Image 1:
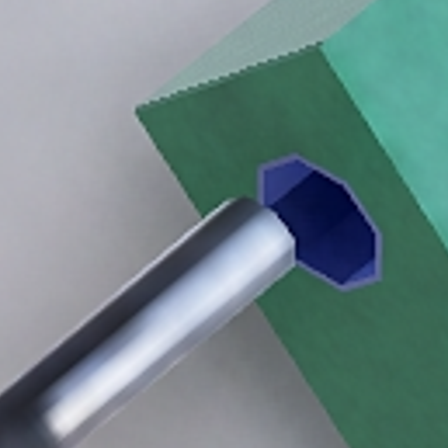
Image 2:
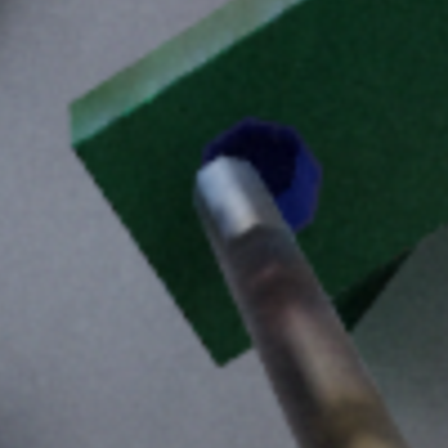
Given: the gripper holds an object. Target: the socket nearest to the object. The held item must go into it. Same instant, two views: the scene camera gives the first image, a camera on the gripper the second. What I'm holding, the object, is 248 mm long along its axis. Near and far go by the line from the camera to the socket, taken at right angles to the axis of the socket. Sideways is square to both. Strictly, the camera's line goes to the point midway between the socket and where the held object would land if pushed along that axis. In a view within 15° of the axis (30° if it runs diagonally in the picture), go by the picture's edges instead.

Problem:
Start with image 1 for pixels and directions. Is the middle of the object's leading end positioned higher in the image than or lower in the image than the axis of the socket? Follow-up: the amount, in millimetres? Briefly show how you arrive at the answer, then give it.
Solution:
Leading end at (264, 229), socket at (319, 222)
Gap along the axis ≈ 6.6 mm
Pushed straight in, it lands at (315, 187)
Its miss has a component of 29.3 px up in the image
Scale that way ≈ 11.83 px/mm
Offset = 29.3 / 11.83 = 2.5 mm
So: higher, 2.5 mm

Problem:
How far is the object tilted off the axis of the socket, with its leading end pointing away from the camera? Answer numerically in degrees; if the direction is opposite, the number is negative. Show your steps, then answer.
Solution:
Leading end at (264, 229)
30 mm back along its center line: (21, 431)
If it were straight, that would be at (24, 425)
The difference has a component of 6.5 px farther from the camera
At about 6.13 px/mm, that's 6.5 / 6.13 = 1.1 mm
Its tail end leans asin(1.1 / 30) = 2° that way, so its leading end points closer to the camera
So: -2

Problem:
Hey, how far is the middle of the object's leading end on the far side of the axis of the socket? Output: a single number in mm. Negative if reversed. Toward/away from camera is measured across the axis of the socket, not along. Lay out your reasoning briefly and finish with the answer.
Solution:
Image 1: leading end at (264, 229), socket at (319, 222)
Image 2: leading end at (228, 193), socket at (259, 183)
Let g be the gap along the axis, d the offset away from image 1's camera, and s the offset downward in image 1
s ≈ -2.5 mm
In image 1 it looks 3.9 mm out along the axis: 0.84 g + 0.54 d = 3.9
In image 2 it looks -0.4 mm out along the axis: 0.23 g + 0.92 d - 0.33 s = -0.4
Solving: g = 6.6 mm, d = -3.0 mm
So: -3.0

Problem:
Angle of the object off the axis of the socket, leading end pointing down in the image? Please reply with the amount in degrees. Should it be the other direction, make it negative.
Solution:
0

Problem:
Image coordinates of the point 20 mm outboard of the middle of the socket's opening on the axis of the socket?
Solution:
(163, 350)

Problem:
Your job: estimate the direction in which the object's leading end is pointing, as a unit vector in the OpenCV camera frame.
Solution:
[0.66, -0.56, 0.50]

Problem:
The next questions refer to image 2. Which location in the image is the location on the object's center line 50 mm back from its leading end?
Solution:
(297, 333)

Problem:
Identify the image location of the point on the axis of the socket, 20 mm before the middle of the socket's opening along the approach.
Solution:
(278, 225)

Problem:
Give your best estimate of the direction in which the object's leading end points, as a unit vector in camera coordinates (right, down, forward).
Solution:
[-0.07, -0.08, 0.99]

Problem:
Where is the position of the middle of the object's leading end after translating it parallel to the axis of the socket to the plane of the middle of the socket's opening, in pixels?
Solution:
(223, 180)

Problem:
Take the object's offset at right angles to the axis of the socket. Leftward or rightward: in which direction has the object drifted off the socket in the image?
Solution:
Leftward
